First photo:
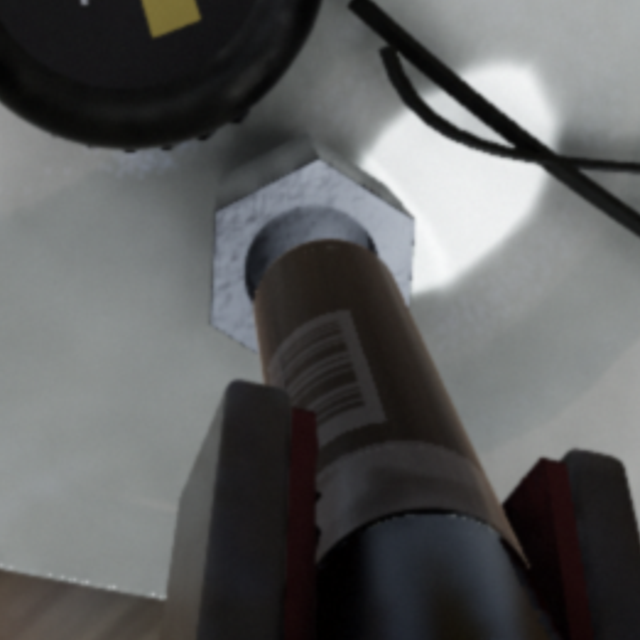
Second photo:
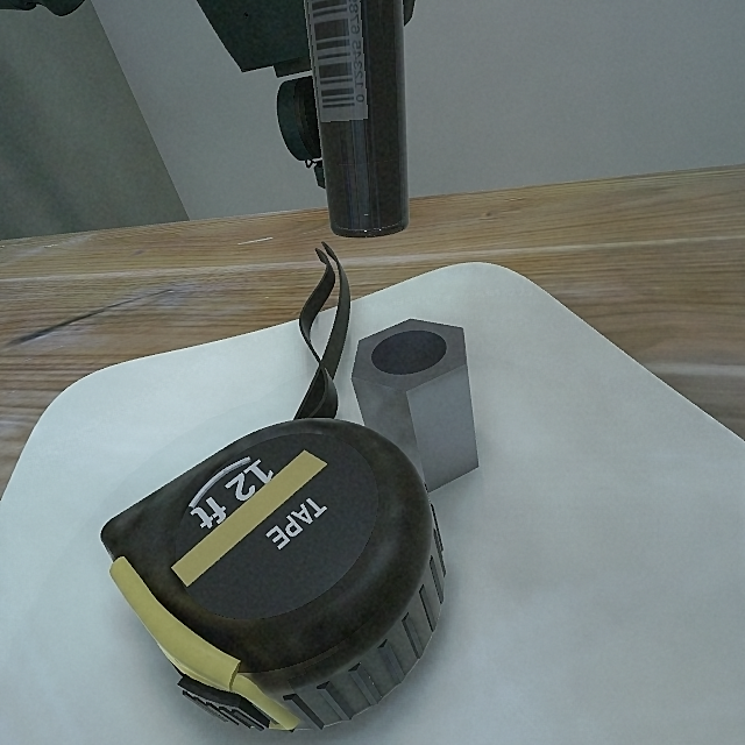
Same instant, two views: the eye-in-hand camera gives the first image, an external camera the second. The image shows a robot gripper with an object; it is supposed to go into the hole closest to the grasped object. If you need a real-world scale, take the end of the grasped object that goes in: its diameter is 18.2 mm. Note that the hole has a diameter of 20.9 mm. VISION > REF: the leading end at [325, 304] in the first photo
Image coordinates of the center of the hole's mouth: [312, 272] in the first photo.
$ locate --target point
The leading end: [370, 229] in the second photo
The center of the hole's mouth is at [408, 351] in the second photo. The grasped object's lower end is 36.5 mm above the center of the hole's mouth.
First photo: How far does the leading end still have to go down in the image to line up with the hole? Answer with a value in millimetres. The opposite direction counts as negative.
3.8

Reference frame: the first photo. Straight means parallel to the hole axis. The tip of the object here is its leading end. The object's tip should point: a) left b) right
b

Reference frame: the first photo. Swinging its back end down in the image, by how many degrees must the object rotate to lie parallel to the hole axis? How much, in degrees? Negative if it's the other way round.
-10

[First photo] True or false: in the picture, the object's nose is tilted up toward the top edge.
True

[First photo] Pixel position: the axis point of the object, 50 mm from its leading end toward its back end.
[395, 538]

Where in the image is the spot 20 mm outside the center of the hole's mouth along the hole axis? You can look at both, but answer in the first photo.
[321, 303]

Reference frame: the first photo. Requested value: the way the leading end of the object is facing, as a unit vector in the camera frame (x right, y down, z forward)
[-0.10, -0.33, 0.94]

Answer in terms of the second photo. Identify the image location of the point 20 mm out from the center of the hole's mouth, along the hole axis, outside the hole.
[395, 286]

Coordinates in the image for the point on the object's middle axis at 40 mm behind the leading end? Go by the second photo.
[354, 16]

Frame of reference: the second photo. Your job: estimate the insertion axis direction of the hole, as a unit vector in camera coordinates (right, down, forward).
[0.20, 0.79, 0.58]

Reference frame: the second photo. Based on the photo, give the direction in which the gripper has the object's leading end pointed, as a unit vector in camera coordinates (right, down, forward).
[0.07, 0.87, 0.48]

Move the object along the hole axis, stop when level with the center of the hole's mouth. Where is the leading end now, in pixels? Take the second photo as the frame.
[397, 357]

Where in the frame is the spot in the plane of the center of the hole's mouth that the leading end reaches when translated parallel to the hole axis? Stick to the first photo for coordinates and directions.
[309, 248]

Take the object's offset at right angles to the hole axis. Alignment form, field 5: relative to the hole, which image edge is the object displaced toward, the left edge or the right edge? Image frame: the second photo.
Left edge

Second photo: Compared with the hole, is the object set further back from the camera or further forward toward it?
Further forward
